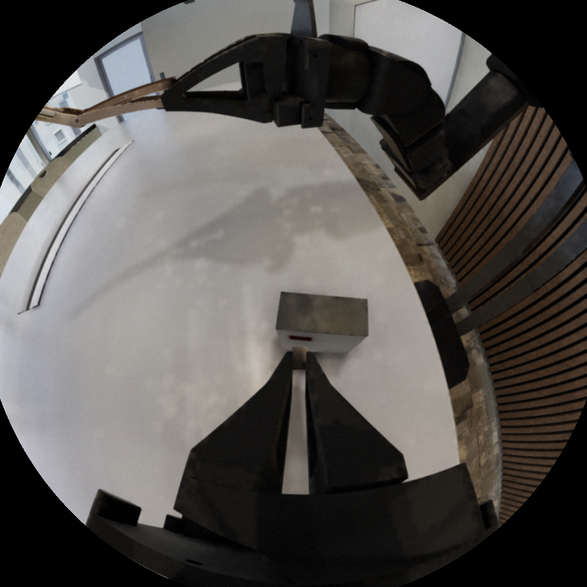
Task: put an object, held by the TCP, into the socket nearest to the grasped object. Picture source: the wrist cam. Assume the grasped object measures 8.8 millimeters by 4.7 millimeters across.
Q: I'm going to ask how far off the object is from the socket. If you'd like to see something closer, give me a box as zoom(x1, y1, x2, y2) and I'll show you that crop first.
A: zoom(250, 300, 350, 400)
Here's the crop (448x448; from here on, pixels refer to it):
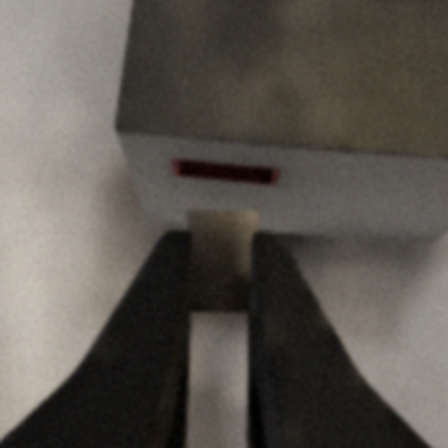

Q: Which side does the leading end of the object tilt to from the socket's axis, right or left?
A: left

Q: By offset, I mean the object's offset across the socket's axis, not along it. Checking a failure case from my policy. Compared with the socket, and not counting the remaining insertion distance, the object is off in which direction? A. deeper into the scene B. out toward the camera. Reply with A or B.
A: B

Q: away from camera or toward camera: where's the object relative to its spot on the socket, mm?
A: toward camera, 2.6 mm

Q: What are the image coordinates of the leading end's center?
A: [222, 209]

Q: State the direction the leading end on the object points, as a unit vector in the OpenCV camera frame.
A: [0.02, -0.98, 0.18]

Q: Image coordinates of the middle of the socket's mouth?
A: [225, 172]

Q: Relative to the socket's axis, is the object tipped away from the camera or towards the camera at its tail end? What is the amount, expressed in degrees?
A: 16° away

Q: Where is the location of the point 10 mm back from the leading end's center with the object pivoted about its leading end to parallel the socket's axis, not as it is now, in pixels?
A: [213, 289]

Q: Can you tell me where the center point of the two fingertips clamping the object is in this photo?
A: [220, 268]

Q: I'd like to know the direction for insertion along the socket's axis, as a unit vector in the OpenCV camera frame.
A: [0.11, -0.89, 0.44]

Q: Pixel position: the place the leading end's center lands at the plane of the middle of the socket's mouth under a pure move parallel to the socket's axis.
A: [226, 167]

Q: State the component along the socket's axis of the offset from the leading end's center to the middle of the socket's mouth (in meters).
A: 0.0053

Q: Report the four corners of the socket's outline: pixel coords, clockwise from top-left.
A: [177, 159], [274, 168], [271, 184], [179, 175]
